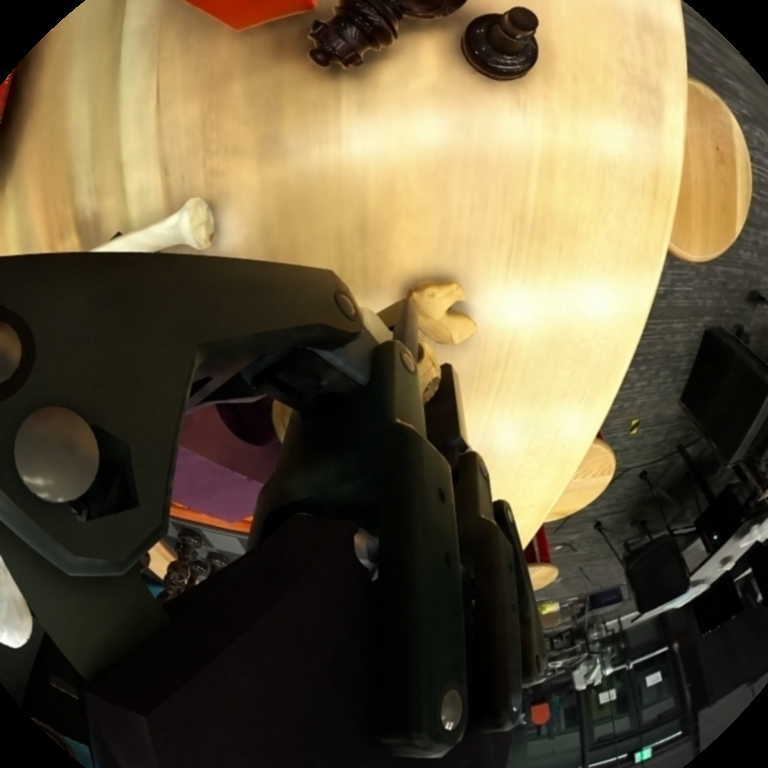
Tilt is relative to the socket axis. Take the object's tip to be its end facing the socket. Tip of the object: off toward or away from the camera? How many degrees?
Toward, 4.3°
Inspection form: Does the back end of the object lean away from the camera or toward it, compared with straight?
The back end leans 4.3° away from the camera.
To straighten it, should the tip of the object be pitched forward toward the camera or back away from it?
The tip should be pitched back away from the camera.
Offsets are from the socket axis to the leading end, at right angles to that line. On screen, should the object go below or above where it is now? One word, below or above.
above
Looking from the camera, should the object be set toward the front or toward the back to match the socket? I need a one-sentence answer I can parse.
It should be set toward the front.
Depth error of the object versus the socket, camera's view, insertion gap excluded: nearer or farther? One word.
farther
